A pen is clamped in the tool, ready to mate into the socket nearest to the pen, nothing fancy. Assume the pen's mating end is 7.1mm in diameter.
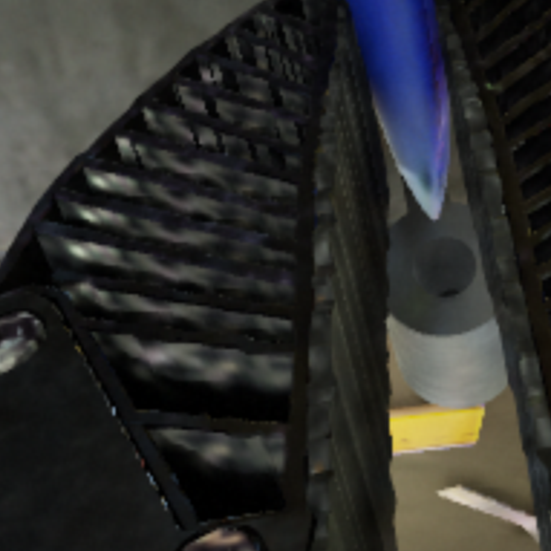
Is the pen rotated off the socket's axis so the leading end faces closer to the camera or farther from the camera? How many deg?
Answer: 1.0° farther

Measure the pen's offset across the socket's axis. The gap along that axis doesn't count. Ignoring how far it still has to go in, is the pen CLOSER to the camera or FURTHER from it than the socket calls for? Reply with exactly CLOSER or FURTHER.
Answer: FURTHER
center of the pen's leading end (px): [434, 215]
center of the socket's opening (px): [444, 266]
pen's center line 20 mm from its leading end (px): [420, 144]
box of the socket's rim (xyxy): [412, 237, 476, 296]
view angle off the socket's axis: 24.5°
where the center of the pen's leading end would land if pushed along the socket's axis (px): [436, 229]
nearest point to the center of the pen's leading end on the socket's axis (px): [442, 253]
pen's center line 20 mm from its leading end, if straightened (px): [421, 142]
